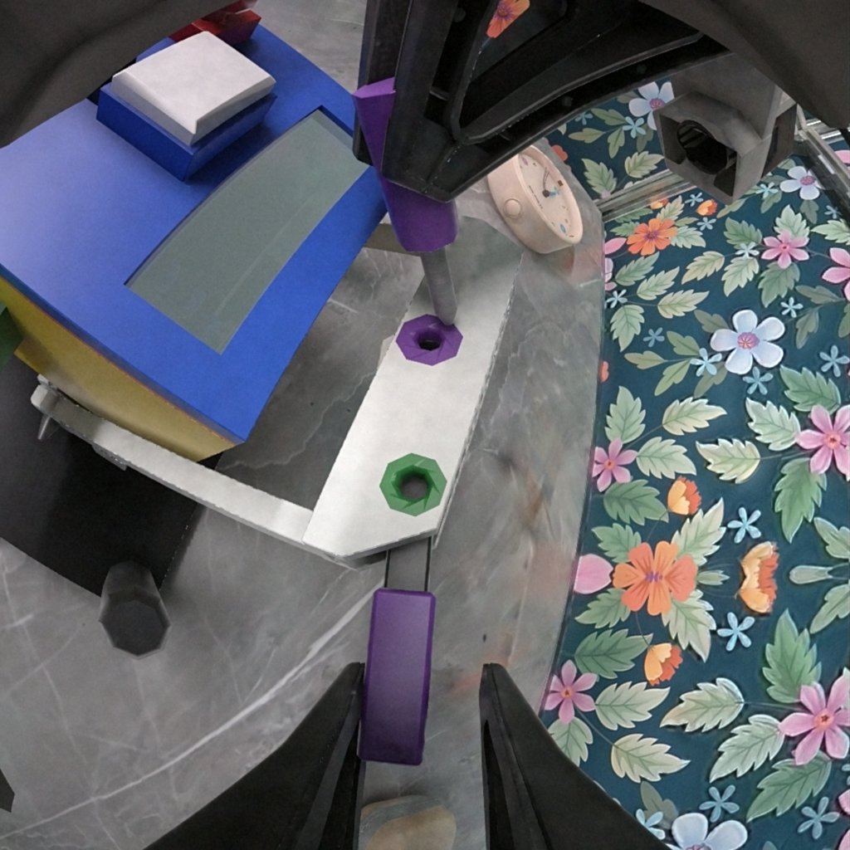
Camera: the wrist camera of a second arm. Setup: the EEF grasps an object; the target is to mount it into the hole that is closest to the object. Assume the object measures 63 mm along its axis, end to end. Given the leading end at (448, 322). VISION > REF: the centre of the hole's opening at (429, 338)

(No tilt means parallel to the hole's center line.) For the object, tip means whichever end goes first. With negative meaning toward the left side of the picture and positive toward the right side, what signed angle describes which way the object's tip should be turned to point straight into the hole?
-11°
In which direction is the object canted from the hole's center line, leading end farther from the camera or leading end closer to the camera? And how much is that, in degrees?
2° closer
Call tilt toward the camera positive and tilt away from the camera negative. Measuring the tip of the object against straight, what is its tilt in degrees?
+2°
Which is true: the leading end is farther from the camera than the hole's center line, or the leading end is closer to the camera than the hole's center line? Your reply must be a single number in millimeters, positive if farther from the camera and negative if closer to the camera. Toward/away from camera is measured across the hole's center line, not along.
2.4
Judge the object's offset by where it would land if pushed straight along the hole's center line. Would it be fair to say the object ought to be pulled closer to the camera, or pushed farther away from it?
pulled
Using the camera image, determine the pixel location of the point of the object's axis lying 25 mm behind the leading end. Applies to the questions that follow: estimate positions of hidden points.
(431, 246)
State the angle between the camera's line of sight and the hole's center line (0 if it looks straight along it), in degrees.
40
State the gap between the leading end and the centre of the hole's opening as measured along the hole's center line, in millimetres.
4.1
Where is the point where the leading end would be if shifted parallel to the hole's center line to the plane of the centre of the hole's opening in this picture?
(448, 332)
